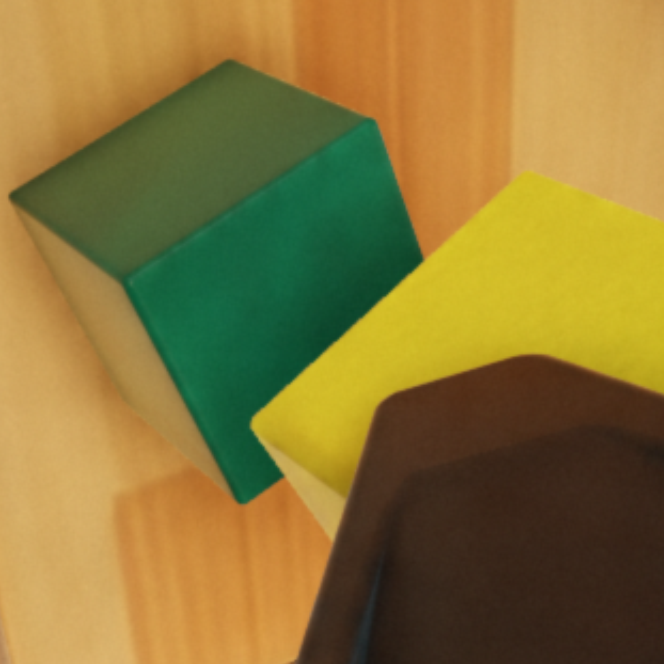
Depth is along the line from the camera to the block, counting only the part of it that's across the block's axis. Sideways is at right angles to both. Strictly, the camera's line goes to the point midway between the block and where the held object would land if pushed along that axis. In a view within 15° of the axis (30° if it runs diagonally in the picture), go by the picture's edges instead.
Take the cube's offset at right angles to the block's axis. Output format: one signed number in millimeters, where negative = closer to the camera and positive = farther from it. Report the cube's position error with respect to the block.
-3
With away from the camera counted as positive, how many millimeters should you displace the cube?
3 mm
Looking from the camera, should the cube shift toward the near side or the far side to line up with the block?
Far side
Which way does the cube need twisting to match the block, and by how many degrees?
Clockwise, 8.7°
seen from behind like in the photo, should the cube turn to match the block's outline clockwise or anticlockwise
clockwise
